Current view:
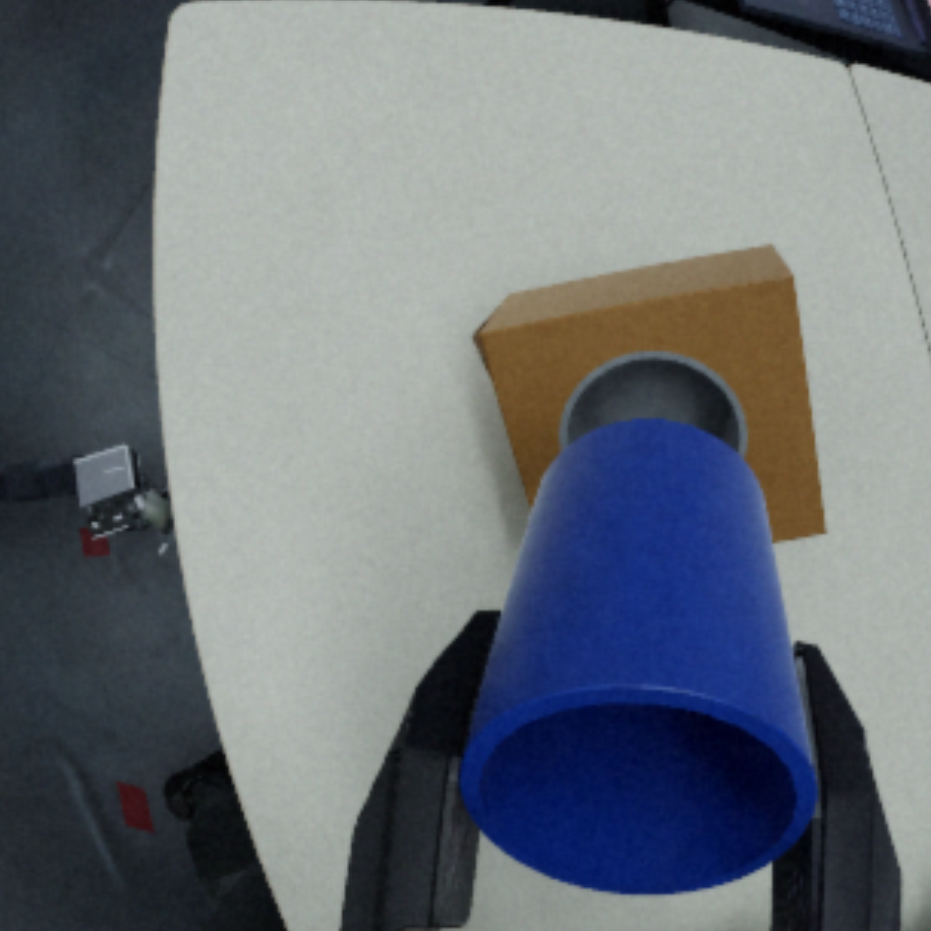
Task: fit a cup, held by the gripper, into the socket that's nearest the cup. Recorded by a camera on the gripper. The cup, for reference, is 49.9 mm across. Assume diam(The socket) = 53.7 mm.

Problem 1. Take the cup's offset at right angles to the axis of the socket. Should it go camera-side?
No.
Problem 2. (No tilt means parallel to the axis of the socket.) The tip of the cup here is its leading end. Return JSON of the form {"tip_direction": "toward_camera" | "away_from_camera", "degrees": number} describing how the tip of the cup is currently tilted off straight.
{"tip_direction": "toward_camera", "degrees": 2}
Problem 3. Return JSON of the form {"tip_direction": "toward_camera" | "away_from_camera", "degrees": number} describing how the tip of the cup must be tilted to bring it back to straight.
{"tip_direction": "away_from_camera", "degrees": 2}
